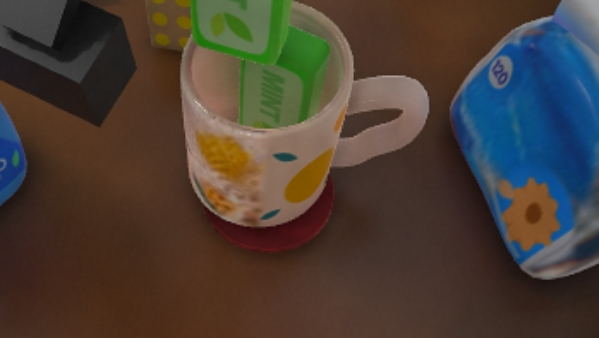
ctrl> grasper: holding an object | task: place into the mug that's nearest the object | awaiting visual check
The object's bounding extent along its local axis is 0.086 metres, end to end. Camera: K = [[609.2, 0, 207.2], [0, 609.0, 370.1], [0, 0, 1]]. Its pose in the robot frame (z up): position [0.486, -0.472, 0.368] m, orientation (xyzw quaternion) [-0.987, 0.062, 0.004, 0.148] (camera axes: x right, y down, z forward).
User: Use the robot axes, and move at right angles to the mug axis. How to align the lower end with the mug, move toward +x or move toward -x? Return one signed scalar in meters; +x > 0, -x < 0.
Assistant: 0.014
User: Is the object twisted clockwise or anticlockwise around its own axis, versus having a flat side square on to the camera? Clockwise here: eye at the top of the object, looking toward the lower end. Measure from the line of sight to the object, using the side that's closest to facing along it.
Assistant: clockwise
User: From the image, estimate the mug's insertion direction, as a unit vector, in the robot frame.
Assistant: [0.00, 0.00, -1.00]
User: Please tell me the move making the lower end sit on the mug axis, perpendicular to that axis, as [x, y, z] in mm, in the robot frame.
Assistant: [13.9, -10.0, 0.0]
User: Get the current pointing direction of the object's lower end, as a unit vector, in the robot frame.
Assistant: [0.00, 0.02, -1.00]
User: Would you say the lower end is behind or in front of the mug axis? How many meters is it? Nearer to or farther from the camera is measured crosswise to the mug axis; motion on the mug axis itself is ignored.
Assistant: behind, 0.007 m
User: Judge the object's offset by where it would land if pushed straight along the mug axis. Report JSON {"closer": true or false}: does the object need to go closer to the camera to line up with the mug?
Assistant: {"closer": true}
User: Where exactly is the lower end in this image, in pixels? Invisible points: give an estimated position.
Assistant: (239, 42)
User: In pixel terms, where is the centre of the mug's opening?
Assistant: (267, 62)
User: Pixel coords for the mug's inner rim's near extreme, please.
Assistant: (264, 128)
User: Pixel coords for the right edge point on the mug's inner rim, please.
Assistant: (346, 65)
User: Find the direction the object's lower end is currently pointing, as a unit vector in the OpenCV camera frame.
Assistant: [0.03, 0.28, 0.96]
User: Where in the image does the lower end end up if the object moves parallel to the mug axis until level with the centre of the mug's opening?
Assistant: (239, 50)
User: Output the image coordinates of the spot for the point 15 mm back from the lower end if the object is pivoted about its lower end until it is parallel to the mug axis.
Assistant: (240, 19)
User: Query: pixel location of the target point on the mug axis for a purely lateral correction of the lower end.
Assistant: (268, 54)
